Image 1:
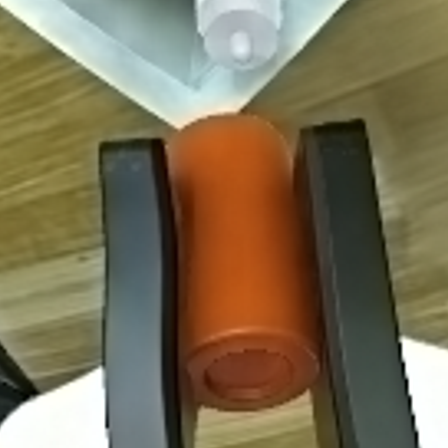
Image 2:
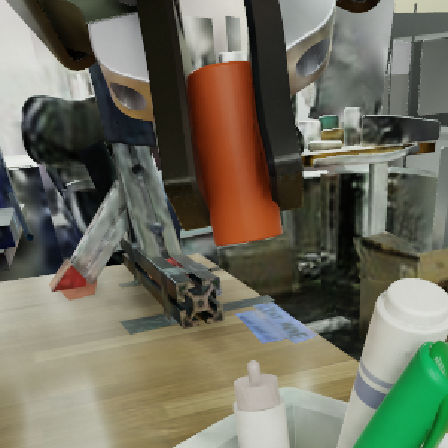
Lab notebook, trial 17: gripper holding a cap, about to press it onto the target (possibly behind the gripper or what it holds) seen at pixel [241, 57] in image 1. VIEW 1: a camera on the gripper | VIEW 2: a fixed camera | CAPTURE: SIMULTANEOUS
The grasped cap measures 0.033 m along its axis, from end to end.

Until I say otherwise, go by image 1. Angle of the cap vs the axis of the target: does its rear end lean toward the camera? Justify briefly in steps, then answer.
If it were straight, the cap would be seen about 35° from end-on
It's seen about 42° from end-on
Its rear end leans 42 - 35 = 7° away from the camera, so its leading end points toward the camera
So: no

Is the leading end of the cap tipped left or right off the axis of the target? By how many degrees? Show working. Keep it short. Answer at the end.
Leading end at (225, 160)
30 mm back along its center line: (246, 353)
If it were straight, that would be at (215, 331)
The difference has a component of 33.0 px right
At about 10.24 px/mm, that's 33.0 / 10.24 = 3.2 mm
Its rear end leans asin(3.2 / 30) = 6° that way, so its leading end points left
So: 6° left
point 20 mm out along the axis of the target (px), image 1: (239, 126)
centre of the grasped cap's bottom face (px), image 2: (248, 239)
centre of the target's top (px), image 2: (253, 361)
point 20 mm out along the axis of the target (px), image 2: (247, 285)
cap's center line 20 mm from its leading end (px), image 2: (232, 141)
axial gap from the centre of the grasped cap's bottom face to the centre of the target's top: 31.1 mm
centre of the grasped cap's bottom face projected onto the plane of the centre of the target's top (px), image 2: (258, 364)
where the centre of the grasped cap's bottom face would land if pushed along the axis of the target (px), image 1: (232, 46)

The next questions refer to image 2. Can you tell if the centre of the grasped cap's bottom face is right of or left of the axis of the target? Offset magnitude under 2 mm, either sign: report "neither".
neither

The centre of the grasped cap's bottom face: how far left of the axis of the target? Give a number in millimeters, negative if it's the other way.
-1.2

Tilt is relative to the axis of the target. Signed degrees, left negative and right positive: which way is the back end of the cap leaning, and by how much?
-5°

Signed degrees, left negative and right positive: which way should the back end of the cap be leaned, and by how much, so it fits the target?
+5°
